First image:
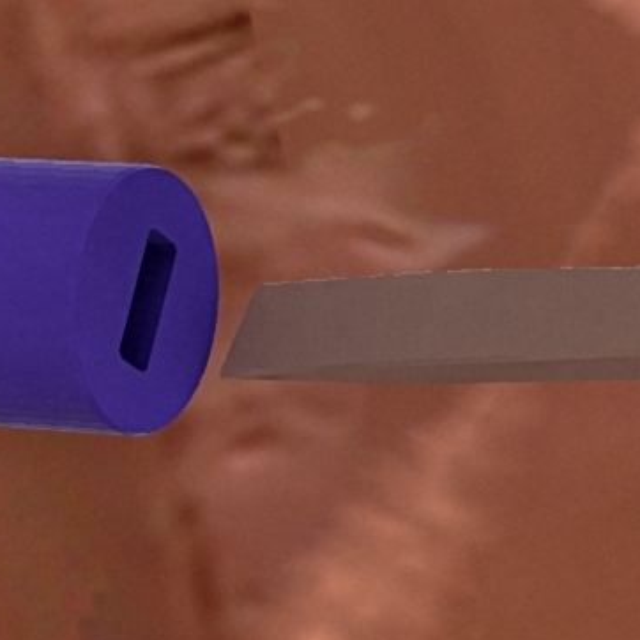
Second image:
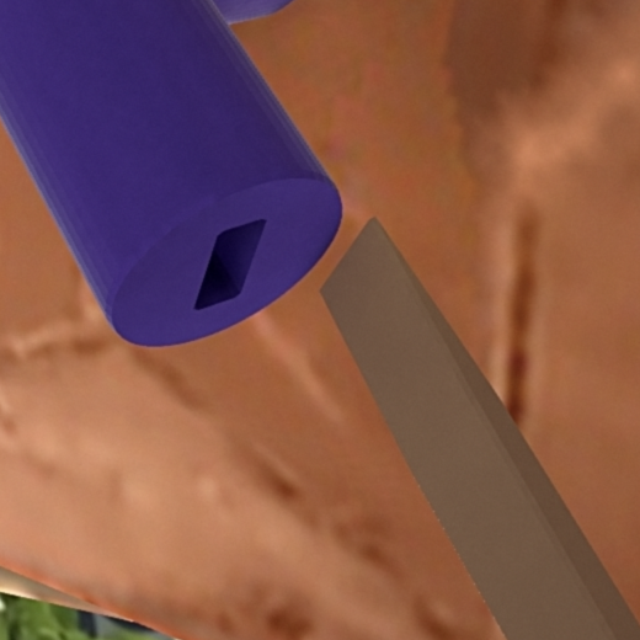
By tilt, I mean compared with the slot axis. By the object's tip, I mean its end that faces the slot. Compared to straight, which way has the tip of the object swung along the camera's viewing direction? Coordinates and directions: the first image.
Away from the camera
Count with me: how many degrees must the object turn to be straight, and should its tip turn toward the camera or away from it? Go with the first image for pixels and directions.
3 degrees, toward the camera.
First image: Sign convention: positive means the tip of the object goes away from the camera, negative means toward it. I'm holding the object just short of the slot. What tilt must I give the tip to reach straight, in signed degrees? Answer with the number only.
-3
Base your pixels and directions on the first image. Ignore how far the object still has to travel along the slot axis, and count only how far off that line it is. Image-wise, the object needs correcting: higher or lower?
Higher
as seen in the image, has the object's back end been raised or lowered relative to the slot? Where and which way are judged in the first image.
it's been raised.
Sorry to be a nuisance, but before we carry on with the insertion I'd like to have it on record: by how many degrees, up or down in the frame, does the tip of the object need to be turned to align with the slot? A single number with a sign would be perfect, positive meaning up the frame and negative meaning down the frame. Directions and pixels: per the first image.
+4°
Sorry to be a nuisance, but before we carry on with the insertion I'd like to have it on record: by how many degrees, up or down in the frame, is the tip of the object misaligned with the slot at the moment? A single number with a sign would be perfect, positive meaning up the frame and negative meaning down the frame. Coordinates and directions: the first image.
-4°
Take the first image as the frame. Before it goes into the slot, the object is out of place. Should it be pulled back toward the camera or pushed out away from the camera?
Pulled back
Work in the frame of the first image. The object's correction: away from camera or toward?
Toward the camera.
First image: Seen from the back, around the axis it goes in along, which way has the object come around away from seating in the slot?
Clockwise
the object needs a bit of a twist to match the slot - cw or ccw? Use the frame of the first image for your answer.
ccw
